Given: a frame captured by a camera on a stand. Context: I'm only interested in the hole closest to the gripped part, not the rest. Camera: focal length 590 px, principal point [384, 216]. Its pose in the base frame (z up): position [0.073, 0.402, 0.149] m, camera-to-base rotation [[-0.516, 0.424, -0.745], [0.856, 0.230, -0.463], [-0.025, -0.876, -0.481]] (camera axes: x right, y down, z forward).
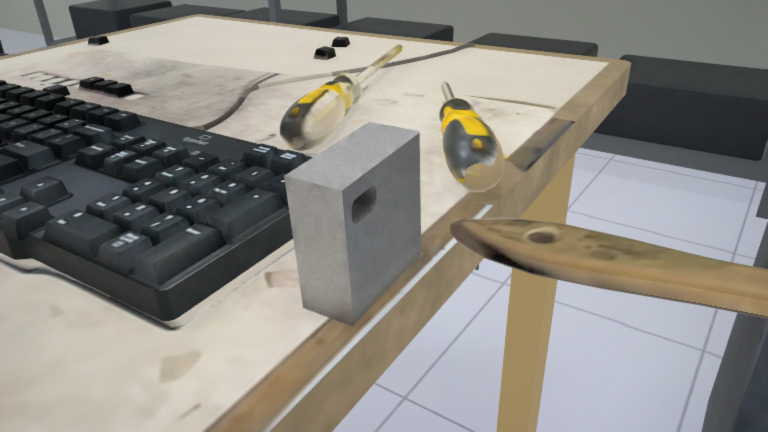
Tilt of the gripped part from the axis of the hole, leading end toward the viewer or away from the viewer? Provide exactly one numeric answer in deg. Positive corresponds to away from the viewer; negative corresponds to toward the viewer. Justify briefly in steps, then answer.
If it were straight, the gripped part would be seen about 69° from end-on
It's seen about 57° from end-on
Its rear end leans 69 - 57 = 12° toward the viewer, so its leading end points away from the viewer
Answer: +12

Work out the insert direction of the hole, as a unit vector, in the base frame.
[0.00, -1.00, 0.00]

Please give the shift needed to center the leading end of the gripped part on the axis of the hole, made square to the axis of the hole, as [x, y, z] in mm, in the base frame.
[0.3, 0.0, 0.4]

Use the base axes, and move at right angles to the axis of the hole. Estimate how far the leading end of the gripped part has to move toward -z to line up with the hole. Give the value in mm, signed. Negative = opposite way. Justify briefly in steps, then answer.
Move toward the bottom of the picture ≈ -0.2 mm, along [0.53, 0.00, -0.85]
Move away from the viewer ≈ -0.5 mm, along [-0.85, 0.00, -0.53]
z: -0.2 × -0.85 + -0.5 × -0.53 = 0.4 mm
Answer: -0.4

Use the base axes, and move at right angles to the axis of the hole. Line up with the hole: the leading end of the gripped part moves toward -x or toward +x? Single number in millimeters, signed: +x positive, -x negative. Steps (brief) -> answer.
Move toward the bottom of the picture ≈ -0.2 mm, along [0.53, 0.00, -0.85]
Move away from the viewer ≈ -0.5 mm, along [-0.85, 0.00, -0.53]
x: -0.2 × 0.53 + -0.5 × -0.85 = 0.3 mm
Answer: +0.3

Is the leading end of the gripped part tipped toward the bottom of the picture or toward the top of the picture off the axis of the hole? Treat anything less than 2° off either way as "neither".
Down

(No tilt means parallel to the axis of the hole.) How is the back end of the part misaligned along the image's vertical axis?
Tilted up

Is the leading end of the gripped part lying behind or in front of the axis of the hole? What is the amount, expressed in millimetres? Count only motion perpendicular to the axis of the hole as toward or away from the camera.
Behind, 0.5 mm

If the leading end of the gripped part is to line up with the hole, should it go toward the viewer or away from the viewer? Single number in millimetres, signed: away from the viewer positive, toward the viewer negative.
-0.5
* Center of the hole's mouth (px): [364, 204]
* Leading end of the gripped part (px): [452, 228]
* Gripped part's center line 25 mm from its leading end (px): [519, 241]
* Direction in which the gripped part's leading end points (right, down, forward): [-0.76, -0.14, 0.63]
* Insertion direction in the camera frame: [-0.86, -0.23, 0.46]
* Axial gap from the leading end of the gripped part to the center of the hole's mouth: 34.7 mm
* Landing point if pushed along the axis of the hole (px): [364, 205]
